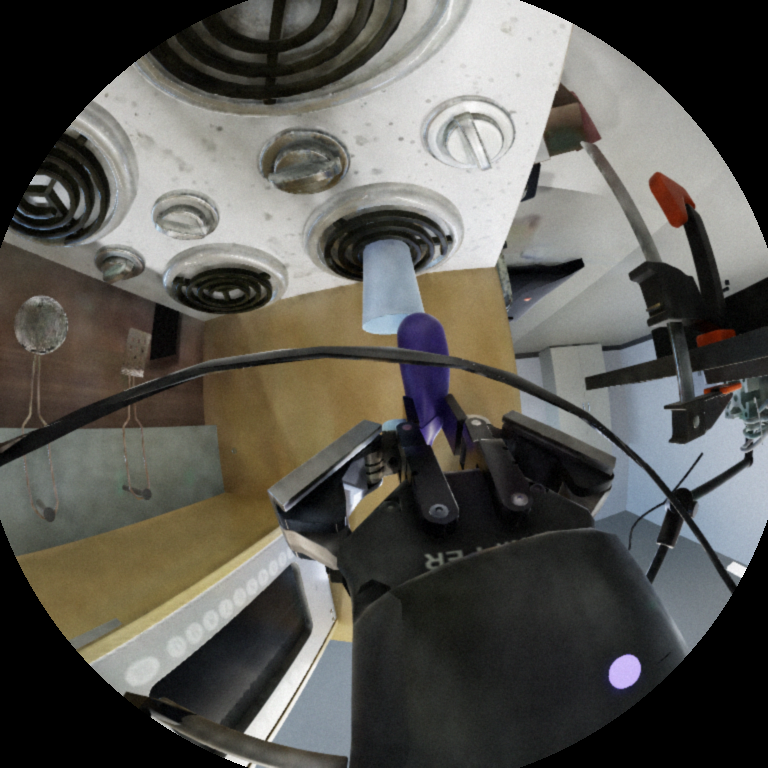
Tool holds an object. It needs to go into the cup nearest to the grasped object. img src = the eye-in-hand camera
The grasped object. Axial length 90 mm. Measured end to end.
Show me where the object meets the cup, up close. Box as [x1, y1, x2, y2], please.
[270, 210, 550, 490]
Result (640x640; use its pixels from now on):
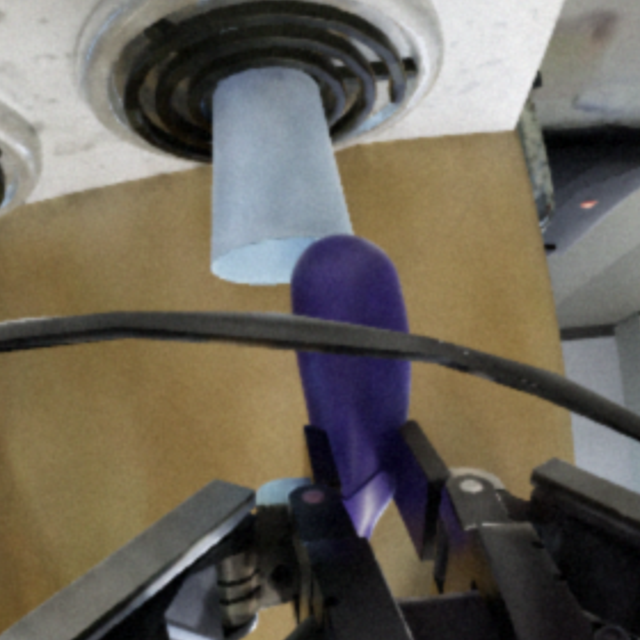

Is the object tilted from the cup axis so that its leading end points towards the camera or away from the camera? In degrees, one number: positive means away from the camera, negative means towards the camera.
-5

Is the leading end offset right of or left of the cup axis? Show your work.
Leading end at [337, 235], cup at [284, 263]
Gap along the axis ≈ 4.5 mm
Pushed straight in, it lands at [335, 220]
Its miss has a component of 55.0 px right
Scale that way ≈ 3.29 px/mm
Offset = 55.0 / 3.29 = 16.7 mm
So: right
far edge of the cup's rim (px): [289, 281]
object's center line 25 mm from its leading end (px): [348, 324]
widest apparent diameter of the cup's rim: 140 px
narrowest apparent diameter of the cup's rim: 42 px
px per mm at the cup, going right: 3.0
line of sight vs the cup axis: 72 degrees
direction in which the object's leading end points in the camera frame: [-0.10, -0.99, 0.02]
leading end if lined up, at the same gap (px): [286, 275]
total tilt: 5 degrees
